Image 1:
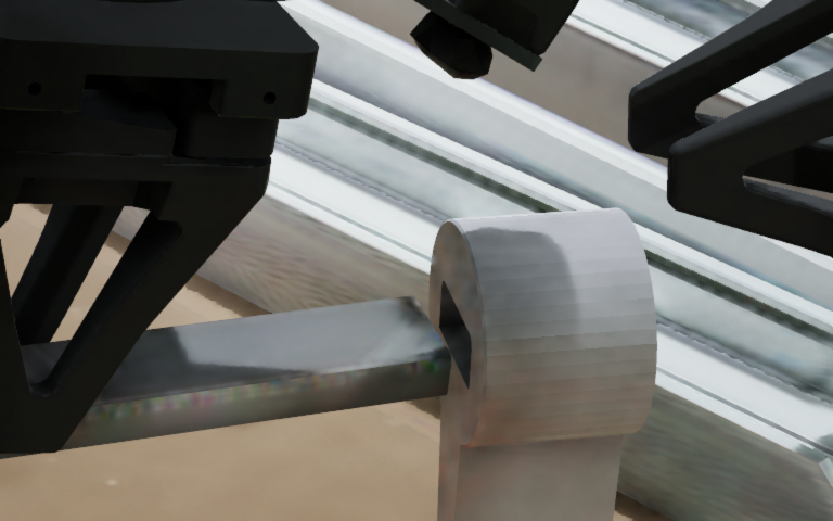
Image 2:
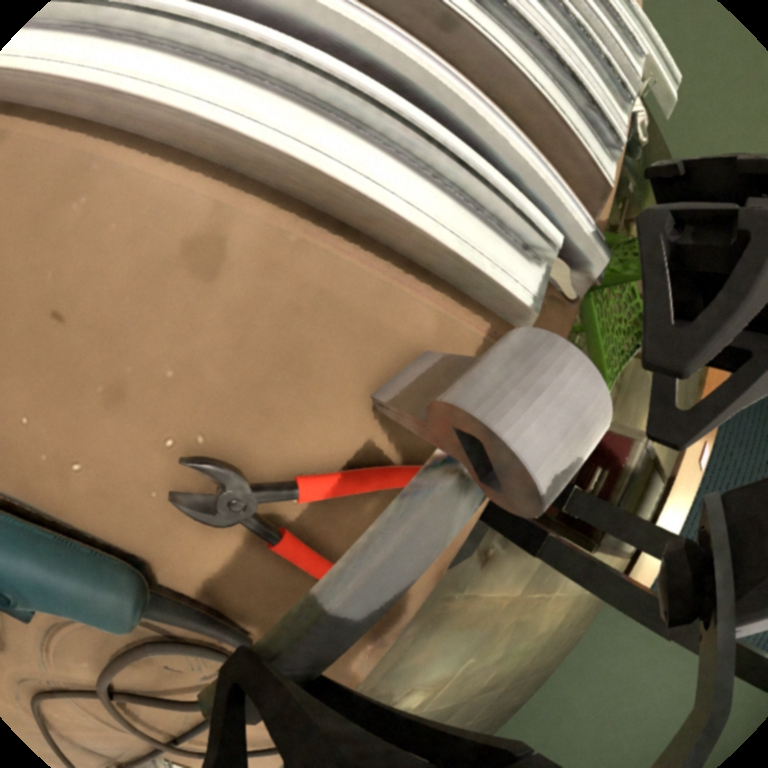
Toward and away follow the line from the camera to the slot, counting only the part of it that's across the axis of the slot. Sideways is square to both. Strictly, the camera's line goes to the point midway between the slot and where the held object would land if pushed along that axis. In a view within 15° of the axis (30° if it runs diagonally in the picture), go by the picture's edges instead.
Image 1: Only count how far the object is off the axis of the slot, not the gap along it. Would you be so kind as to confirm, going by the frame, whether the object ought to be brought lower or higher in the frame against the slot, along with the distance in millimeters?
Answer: Higher, 2 mm
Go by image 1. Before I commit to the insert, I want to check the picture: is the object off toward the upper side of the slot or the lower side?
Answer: It's off toward the lower side in the picture.
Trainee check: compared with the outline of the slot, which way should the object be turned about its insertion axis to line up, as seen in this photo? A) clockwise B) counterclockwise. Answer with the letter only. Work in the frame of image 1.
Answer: B
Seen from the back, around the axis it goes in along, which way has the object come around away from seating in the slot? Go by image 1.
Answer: Clockwise
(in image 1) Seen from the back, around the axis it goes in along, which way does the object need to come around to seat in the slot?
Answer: Counterclockwise
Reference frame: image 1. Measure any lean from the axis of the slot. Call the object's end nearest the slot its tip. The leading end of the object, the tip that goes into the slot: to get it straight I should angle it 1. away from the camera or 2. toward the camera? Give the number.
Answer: 2
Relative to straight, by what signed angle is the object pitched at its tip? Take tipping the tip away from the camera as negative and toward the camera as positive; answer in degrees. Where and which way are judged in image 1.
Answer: -8.8°
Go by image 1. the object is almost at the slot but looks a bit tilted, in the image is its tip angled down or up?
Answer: its tip is angled up.
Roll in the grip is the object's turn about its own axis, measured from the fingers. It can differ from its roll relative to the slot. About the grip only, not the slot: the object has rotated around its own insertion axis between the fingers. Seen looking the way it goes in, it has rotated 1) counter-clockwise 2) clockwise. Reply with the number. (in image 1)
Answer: 2
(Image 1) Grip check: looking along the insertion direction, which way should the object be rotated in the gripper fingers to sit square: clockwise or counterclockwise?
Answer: Counterclockwise
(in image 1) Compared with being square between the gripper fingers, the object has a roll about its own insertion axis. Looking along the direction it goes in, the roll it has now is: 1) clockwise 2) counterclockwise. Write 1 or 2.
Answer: 1
